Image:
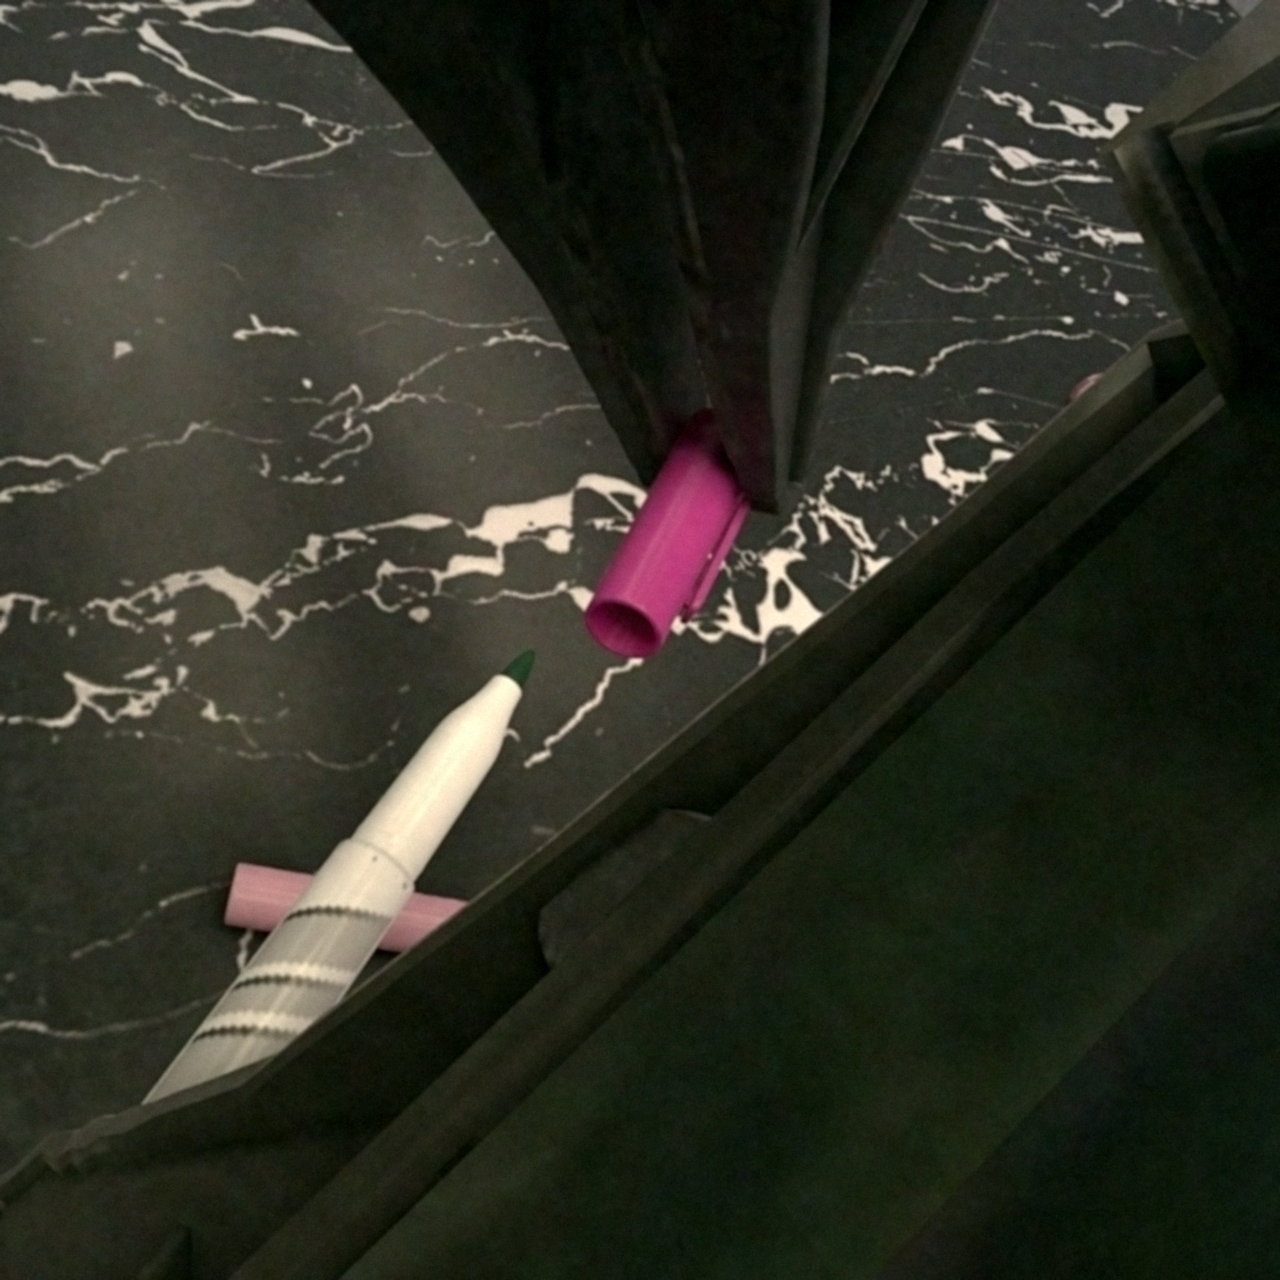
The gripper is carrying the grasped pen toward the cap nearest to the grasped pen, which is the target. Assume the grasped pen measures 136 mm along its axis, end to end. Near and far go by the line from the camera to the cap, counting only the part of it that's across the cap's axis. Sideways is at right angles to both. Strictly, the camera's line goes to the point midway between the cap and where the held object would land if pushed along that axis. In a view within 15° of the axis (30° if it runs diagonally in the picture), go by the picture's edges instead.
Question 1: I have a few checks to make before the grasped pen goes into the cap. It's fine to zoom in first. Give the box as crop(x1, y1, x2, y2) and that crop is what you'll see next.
crop(400, 490, 770, 860)
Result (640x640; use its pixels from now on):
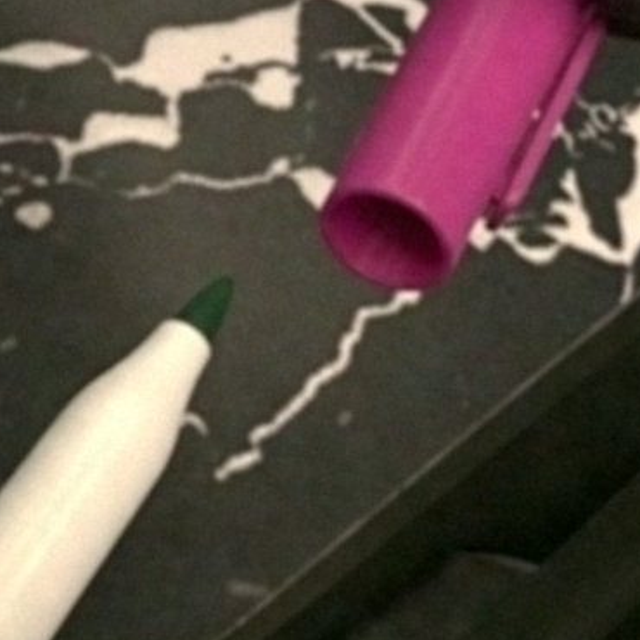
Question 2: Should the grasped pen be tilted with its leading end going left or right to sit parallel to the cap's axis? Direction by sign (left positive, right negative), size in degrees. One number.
+5
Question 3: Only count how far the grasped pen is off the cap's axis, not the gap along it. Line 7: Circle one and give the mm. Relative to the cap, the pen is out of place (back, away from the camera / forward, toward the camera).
Back, away from the camera, 7 mm
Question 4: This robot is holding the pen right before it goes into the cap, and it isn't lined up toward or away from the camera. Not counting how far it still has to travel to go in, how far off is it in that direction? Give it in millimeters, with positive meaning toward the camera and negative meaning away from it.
-7 mm
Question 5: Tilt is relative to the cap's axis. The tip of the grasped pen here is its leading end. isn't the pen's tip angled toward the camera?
yes
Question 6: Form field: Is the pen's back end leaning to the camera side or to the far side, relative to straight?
The back end leans 2° to the far side.
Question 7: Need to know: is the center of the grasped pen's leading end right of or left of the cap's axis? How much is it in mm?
Left, 9 mm
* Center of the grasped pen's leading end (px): (230, 277)
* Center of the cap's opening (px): (384, 241)
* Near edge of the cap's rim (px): (405, 206)
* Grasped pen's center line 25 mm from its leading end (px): (51, 526)
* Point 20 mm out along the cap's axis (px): (277, 444)
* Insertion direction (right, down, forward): [0.36, -0.69, 0.63]
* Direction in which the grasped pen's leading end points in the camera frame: [0.43, -0.67, 0.60]
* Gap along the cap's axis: 5 mm
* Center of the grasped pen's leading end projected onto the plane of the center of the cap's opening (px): (255, 235)
